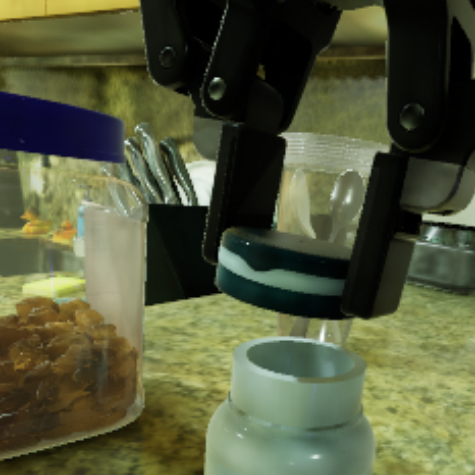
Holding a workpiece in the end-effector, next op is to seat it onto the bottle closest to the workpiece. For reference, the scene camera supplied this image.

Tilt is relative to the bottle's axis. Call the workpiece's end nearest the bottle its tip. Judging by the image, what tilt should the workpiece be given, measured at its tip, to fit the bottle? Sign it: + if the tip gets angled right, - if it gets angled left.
5°
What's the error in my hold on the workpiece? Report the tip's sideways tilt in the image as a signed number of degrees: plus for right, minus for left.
-5°
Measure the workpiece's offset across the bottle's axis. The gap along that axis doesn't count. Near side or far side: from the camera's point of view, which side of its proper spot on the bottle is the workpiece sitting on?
Near side
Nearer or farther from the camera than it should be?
nearer
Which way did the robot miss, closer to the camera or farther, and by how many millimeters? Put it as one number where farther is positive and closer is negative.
-4 mm
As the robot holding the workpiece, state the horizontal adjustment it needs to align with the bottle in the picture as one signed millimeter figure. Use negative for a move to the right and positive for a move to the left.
-5 mm
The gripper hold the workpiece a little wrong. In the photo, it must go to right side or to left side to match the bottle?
Right side
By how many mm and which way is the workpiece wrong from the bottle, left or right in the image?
5 mm left
